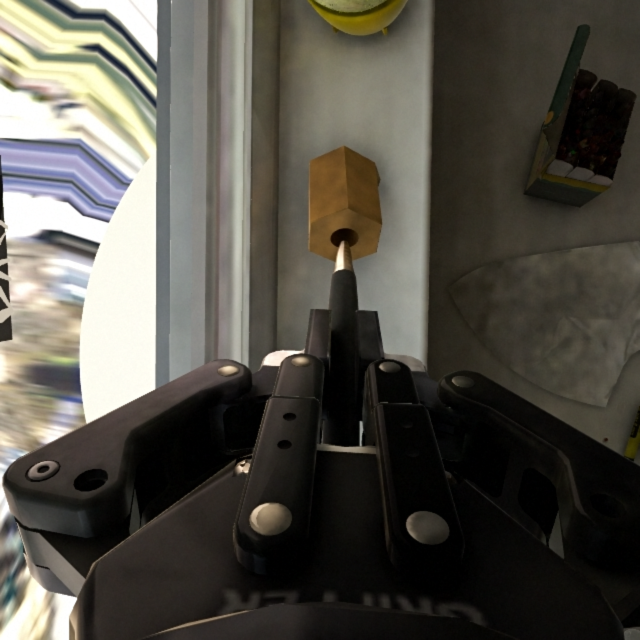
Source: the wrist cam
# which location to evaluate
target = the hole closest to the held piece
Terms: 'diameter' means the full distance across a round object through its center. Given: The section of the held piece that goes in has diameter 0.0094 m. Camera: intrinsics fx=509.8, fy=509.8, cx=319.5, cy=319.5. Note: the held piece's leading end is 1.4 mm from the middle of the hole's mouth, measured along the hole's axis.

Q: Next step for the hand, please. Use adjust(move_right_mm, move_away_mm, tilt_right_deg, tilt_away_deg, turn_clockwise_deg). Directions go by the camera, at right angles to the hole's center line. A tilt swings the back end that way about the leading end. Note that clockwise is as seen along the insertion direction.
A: adjust(0.3, -1.7, 3, 10, 0)
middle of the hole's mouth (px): x=344, y=238
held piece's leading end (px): x=344, y=243
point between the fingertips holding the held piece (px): x=343, y=335
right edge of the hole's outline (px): x=358, y=237
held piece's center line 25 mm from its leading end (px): x=343, y=281
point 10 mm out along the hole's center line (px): x=345, y=255
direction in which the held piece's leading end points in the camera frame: [0.04, -0.71, 0.70]
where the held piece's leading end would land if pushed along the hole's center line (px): x=344, y=241
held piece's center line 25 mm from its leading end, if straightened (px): x=346, y=288
